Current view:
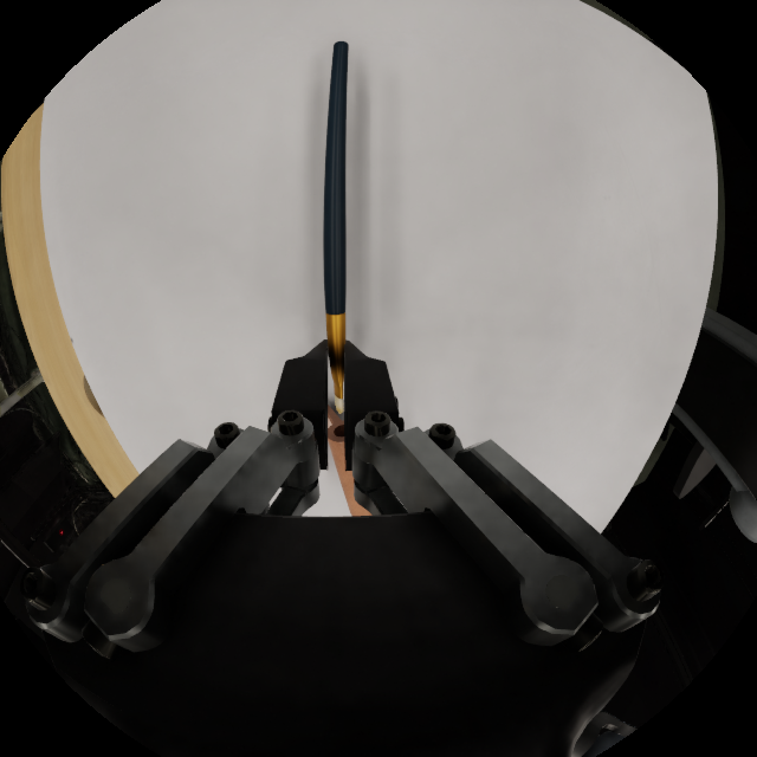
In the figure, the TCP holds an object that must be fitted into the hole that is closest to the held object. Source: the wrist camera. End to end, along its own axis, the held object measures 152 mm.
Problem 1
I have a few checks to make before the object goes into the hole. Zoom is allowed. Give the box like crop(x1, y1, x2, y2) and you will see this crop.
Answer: crop(280, 330, 400, 450)
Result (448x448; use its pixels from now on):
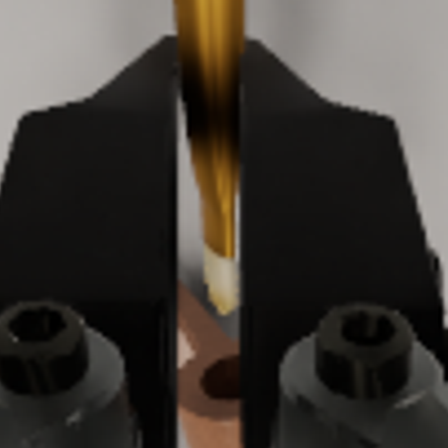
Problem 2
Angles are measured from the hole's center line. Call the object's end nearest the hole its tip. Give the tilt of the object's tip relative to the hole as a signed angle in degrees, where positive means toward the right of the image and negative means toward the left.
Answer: -8°
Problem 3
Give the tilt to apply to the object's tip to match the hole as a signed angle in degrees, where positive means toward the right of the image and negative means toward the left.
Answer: +8°
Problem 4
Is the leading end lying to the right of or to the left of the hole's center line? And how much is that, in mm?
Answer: Right, 0.3 mm
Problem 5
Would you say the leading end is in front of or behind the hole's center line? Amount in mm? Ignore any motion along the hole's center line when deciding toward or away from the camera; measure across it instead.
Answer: Behind, 1.8 mm
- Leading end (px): x=222, y=312
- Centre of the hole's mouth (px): x=235, y=377
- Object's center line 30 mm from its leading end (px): x=211, y=67
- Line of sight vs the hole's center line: 52°
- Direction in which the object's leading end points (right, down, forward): [-0.02, 0.89, 0.46]
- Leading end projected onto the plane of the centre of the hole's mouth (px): x=235, y=368
